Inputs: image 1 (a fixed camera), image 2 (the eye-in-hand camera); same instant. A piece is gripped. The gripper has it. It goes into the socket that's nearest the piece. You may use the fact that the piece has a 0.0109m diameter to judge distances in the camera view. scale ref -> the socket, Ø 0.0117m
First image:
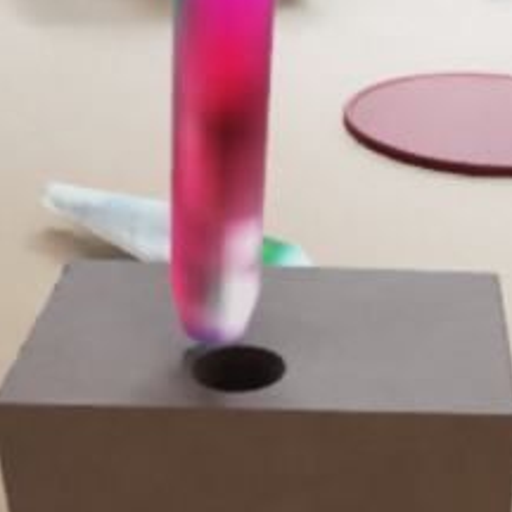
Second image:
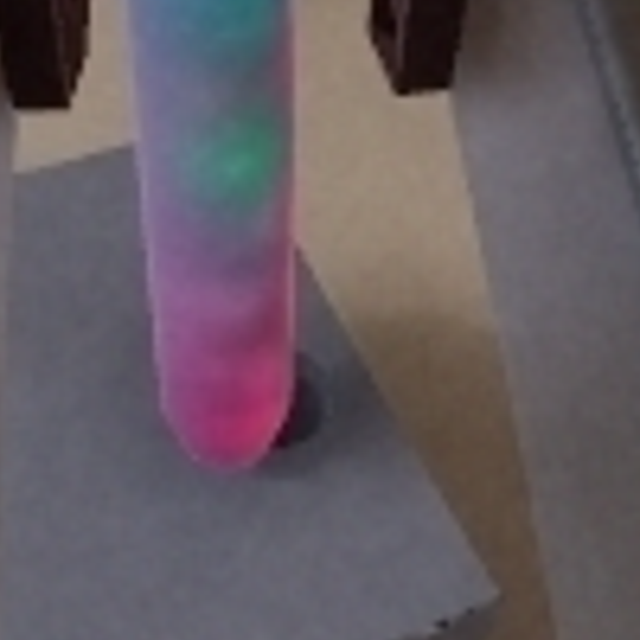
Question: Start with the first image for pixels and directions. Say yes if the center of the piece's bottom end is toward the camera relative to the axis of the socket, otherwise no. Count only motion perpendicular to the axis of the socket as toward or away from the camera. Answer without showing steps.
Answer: No
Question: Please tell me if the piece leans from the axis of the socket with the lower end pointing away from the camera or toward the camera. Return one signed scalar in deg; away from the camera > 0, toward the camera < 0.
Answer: +2
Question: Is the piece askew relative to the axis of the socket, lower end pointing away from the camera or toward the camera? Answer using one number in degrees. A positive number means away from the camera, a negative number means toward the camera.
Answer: +2
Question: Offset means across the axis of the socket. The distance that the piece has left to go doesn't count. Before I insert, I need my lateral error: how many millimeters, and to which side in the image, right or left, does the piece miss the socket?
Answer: 2.8 mm, left
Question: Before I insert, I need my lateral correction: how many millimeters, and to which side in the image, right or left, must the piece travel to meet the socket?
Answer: 2.8 mm, right
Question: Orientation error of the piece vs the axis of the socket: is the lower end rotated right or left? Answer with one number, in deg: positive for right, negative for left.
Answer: -5
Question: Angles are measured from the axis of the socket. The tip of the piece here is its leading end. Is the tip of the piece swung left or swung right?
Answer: It's swung left.
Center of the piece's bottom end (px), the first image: (214, 328)
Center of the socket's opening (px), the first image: (239, 368)
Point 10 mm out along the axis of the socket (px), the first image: (235, 296)
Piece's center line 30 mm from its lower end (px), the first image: (221, 99)
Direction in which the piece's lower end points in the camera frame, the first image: [-0.15, 0.82, 0.55]
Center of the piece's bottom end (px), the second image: (227, 433)
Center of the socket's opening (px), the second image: (268, 396)
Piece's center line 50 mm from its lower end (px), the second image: (210, 40)
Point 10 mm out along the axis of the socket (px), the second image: (270, 345)
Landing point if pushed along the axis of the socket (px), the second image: (227, 445)
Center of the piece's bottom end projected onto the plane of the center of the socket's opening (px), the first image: (215, 346)
